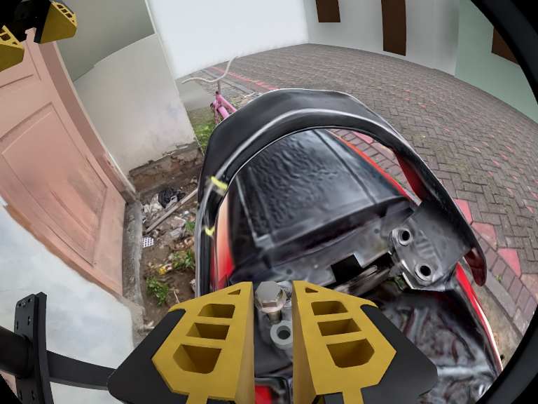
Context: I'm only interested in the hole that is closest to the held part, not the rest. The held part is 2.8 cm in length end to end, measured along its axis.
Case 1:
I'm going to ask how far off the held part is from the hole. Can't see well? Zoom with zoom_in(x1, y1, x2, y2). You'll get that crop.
zoom_in(220, 270, 320, 370)
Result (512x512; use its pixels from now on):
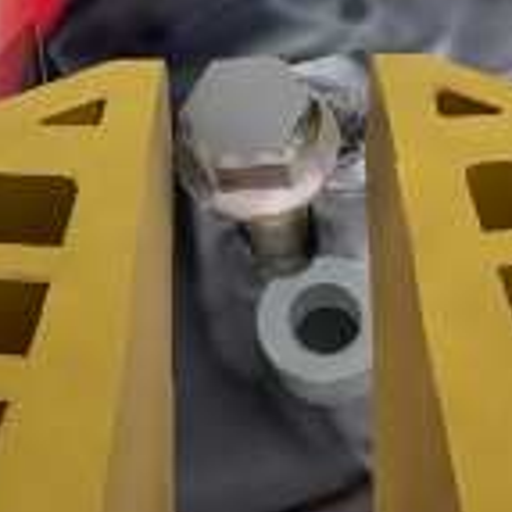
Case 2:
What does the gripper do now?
Tilt the held part's upper end 2° right and 12° down in the image, pivoting on its bottom. Move the held part 3.4 mm right and 3.8 mm down in the image. Then guide it straight in.
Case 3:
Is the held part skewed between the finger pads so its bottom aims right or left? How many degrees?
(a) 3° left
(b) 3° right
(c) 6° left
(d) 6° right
d
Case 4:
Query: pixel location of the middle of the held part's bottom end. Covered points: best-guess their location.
(283, 250)
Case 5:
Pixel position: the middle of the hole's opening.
(324, 318)
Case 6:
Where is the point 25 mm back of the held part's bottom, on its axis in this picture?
(253, 125)
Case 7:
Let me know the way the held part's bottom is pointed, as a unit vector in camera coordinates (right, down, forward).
[0.12, 0.81, 0.58]
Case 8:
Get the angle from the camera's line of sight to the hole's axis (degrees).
9°
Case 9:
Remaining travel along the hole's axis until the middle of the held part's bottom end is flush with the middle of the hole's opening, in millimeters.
Hard to tell when looking along the axis: roughly 13 to 27 mm. A look from the side would settle it.
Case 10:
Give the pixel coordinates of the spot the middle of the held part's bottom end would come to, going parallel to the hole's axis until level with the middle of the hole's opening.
(294, 287)
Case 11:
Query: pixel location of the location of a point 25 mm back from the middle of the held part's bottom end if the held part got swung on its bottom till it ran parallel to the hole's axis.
(265, 183)
